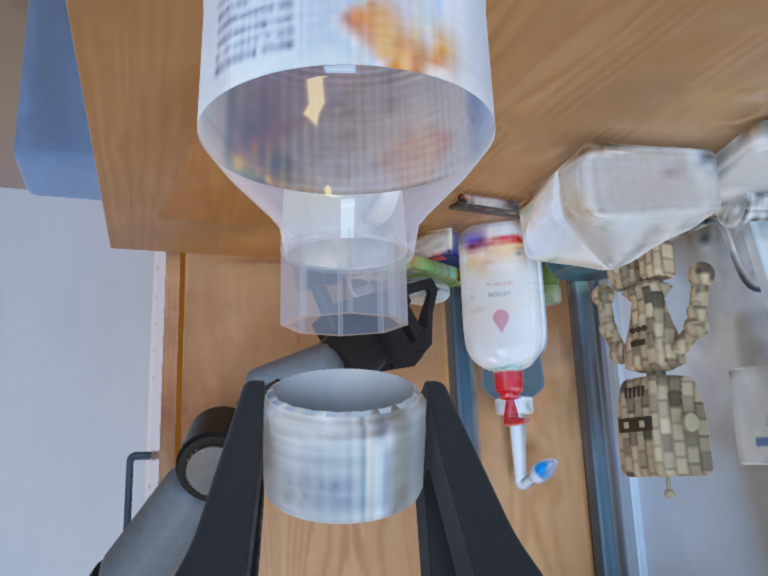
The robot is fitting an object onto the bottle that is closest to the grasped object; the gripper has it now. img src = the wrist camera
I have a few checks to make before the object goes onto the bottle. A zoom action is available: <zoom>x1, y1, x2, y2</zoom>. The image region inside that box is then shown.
<zoom>180, 220, 490, 530</zoom>
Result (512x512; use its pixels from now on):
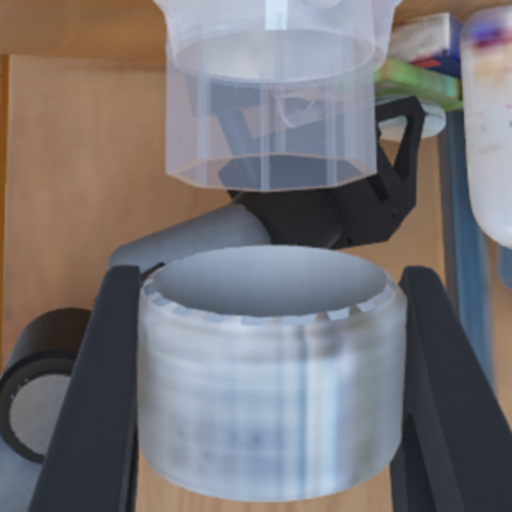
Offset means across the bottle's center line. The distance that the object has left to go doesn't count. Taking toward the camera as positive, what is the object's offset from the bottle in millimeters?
6 mm
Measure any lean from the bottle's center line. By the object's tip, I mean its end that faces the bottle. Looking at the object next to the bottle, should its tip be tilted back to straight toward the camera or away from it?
Its tip should be tilted back away from the camera.
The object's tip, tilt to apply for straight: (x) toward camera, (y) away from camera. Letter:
y
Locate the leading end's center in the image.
(270, 277)
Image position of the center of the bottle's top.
(272, 173)
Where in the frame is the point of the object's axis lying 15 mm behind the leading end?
(270, 409)
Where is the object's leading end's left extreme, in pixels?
(143, 278)
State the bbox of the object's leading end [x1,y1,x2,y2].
[143, 242, 396, 319]
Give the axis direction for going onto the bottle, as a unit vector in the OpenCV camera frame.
[-0.03, -0.97, 0.24]
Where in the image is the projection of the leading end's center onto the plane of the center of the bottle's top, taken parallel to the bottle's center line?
(269, 163)
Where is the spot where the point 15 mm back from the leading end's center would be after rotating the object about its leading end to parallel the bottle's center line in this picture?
(272, 421)
